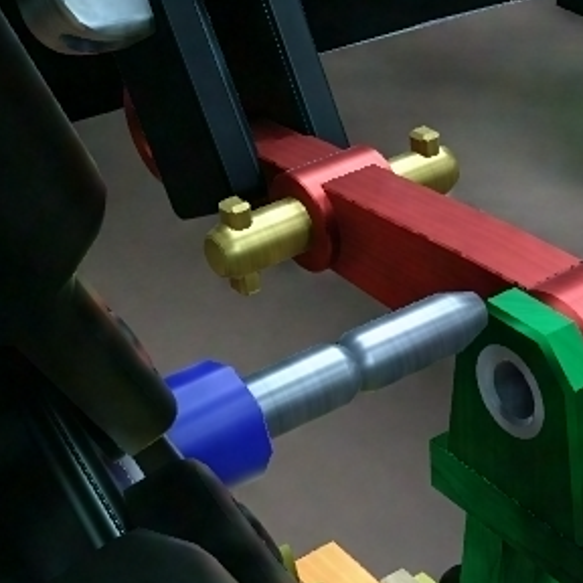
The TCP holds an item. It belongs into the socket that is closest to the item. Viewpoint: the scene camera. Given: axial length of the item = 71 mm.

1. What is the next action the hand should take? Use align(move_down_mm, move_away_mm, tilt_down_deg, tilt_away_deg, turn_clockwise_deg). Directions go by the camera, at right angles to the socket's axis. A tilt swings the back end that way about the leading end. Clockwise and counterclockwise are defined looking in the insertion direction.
align(10.1, 5.4, 0, 1, 0)
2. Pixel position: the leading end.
[475, 310]
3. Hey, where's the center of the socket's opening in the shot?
[510, 391]
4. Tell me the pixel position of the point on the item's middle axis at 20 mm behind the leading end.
[330, 375]
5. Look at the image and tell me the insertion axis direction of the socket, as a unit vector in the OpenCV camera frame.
[0.75, -0.40, 0.53]
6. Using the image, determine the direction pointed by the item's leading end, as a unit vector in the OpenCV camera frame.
[0.75, -0.39, 0.54]
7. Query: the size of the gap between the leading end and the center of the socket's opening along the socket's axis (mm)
3.0
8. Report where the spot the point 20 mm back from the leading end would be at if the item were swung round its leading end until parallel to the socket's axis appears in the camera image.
[330, 377]
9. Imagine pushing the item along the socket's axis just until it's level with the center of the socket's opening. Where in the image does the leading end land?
[495, 301]
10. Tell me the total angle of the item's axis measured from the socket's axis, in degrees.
1
